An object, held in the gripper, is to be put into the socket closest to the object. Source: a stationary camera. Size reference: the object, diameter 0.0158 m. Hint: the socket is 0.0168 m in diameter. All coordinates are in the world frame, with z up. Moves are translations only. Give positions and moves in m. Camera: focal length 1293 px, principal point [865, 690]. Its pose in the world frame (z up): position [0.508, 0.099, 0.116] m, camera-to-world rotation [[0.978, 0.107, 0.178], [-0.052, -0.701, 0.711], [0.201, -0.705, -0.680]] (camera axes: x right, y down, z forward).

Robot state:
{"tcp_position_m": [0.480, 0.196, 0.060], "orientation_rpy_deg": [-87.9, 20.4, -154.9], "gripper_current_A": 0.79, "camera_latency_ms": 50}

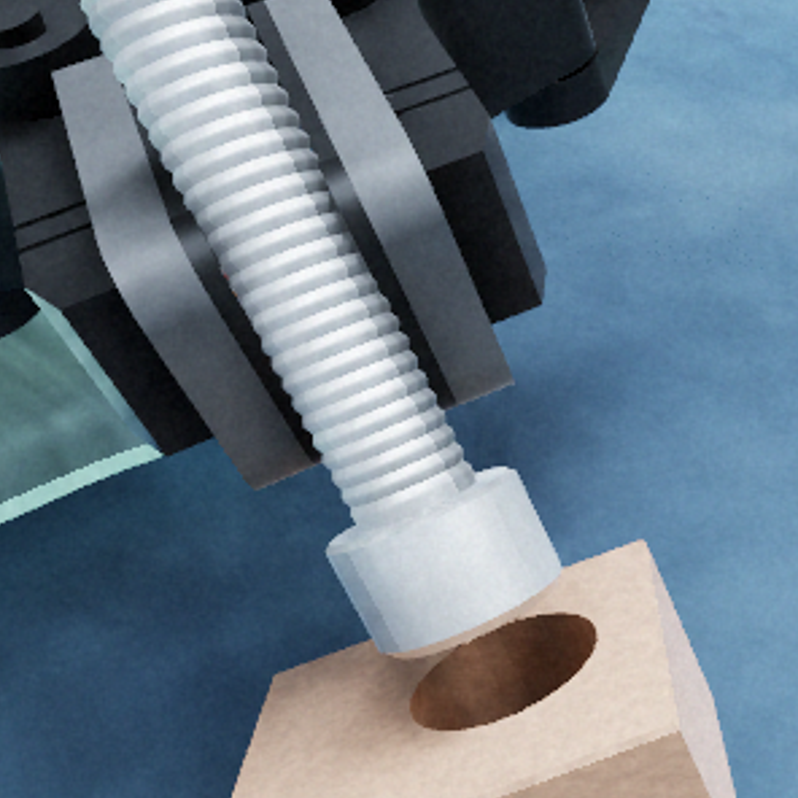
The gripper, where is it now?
[0.480, 0.196, 0.060]
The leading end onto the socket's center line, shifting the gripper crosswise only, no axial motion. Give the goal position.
[0.479, 0.198, 0.059]
